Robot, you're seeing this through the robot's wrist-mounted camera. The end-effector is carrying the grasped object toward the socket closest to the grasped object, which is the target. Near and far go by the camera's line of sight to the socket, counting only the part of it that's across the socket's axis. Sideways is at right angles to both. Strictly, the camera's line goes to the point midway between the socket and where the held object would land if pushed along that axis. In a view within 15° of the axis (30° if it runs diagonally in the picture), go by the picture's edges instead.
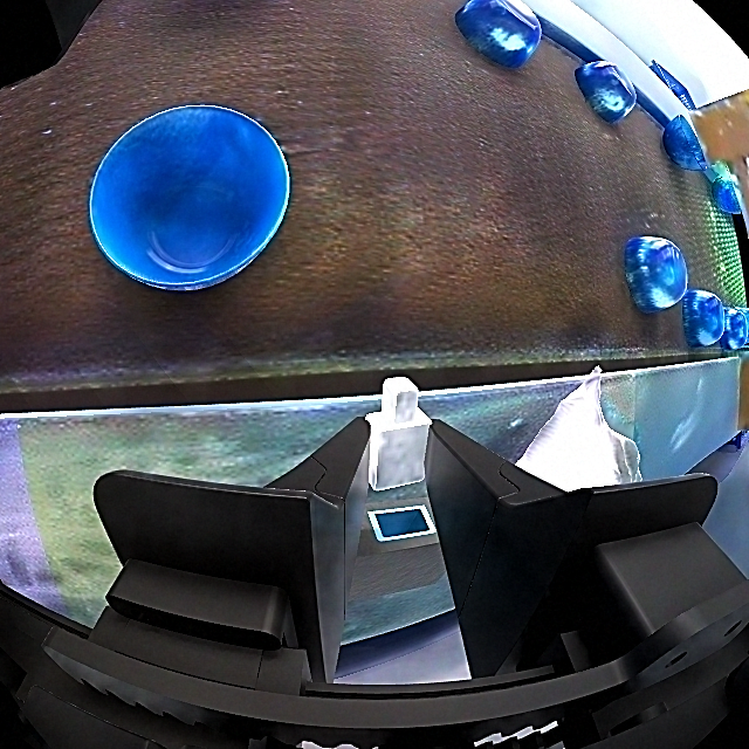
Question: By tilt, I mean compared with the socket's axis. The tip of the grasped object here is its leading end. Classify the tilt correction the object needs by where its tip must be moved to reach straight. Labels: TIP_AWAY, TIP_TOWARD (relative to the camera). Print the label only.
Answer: TIP_AWAY
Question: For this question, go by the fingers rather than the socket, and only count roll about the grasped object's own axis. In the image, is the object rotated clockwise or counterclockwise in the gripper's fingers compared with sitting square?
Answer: counterclockwise
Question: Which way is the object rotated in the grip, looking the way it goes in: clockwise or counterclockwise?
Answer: counterclockwise
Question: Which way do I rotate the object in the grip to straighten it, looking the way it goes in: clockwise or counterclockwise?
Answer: clockwise
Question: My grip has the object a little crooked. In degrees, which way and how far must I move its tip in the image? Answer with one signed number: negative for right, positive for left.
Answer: 14°
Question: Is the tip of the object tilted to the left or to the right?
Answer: The tip is tilted to the right.
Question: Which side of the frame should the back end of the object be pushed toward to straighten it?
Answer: Right
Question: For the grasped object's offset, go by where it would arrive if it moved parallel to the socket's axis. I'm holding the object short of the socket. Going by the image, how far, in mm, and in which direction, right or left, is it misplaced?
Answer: 9.2 mm, left
